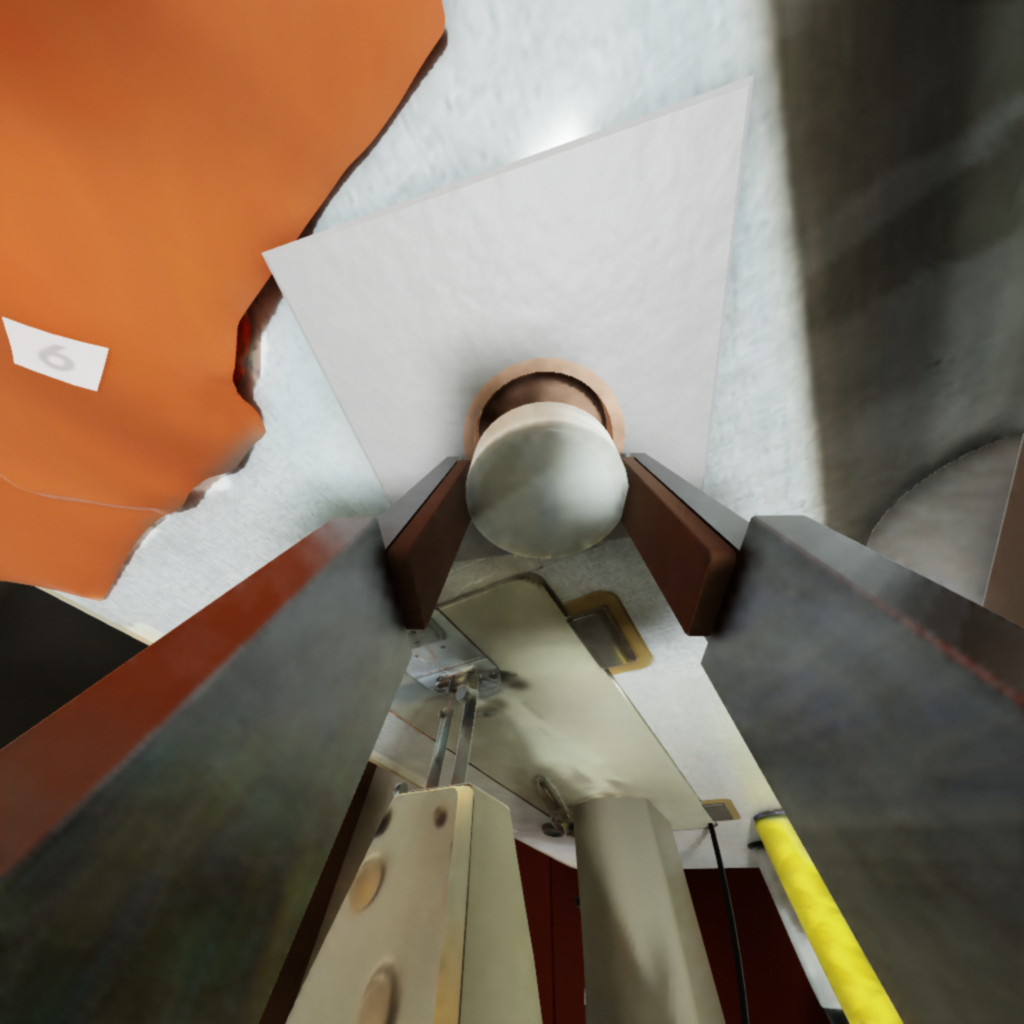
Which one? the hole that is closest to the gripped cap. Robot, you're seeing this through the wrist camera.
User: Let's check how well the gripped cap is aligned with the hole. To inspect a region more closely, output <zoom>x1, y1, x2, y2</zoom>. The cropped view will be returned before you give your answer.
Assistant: <zoom>330, 340, 630, 640</zoom>
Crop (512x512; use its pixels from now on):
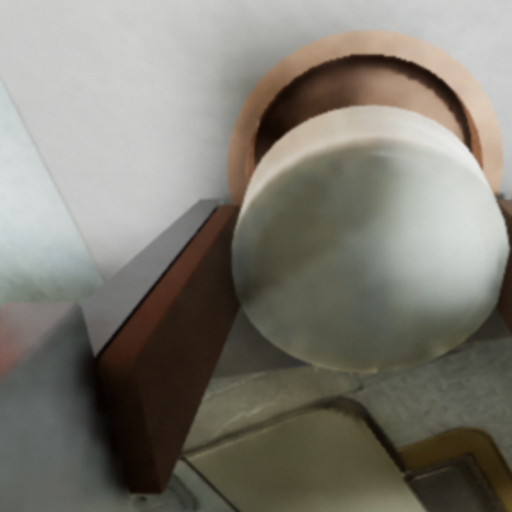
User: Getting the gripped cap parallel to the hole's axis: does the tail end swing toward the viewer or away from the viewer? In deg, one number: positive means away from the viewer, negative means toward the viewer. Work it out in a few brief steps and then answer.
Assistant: Leading end at [363, 224]
10 mm back along its center line: [366, 257]
If it were straight, that would be at [365, 251]
The difference has a component of 5.9 px away from the viewer
At about 5.62 px/mm, that's 5.9 / 5.62 = 1.0 mm
Its tail end leans asin(1.0 / 10) = 6° that way, so its leading end points toward the viewer
So: -6
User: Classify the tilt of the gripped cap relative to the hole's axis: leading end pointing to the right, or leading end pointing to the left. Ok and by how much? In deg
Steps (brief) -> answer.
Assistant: Leading end at [363, 224]
10 mm back along its center line: [366, 257]
If it were straight, that would be at [365, 251]
The difference has a component of 0.1 px to the left
At about 6.41 px/mm, that's 0.1 / 6.41 = 0.0 mm
Its tail end leans asin(0.0 / 10) = 0° that way
So: 0°
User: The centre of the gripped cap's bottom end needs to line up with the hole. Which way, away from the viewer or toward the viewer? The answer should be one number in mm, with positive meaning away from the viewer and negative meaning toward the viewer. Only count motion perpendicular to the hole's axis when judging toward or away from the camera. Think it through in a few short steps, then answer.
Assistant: Leading end at [363, 224], hole at [362, 182]
Gap along the axis ≈ 9.2 mm
Pushed straight in, it lands at [362, 203]
Its miss has a component of 21.5 px away from the viewer
Scale that way ≈ 5.09 px/mm
Offset = 21.5 / 5.09 = 4.2 mm
So: -4.2
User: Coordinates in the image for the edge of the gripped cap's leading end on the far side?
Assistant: [370, 314]
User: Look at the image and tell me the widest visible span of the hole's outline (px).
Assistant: 238
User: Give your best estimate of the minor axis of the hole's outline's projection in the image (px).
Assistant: 225
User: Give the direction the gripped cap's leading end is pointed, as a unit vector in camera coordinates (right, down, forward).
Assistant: [0.04, -0.62, 0.78]
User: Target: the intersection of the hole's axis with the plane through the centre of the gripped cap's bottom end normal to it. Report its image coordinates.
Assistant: [363, 201]
